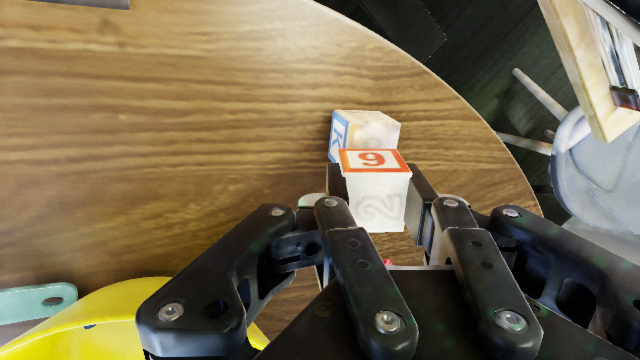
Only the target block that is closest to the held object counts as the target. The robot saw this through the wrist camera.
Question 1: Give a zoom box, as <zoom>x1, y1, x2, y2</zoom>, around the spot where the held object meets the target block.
<zoom>290, 100, 450, 260</zoom>
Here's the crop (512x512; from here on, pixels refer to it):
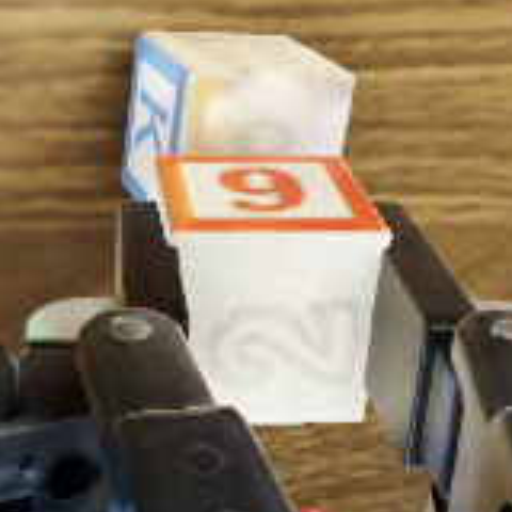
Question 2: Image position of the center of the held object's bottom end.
x=237, y=242
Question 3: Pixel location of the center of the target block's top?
x=260, y=159
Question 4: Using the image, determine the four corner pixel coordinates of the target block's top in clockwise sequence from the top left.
x=186, y=69, x=358, y=73, x=328, y=240, x=165, y=242
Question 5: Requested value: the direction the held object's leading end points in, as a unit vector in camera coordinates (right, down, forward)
[-0.03, -0.43, 0.90]
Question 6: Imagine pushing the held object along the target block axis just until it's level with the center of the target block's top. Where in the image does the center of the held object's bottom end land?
x=224, y=226
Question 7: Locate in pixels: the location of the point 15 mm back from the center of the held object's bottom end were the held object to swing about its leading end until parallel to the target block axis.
x=271, y=283
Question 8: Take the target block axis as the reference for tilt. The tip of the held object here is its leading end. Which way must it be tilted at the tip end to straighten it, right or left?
left
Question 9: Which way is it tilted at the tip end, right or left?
right
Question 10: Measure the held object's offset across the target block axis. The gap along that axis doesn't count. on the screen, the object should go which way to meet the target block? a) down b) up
b
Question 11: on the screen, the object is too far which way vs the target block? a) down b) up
a
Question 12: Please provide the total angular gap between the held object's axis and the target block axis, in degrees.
11
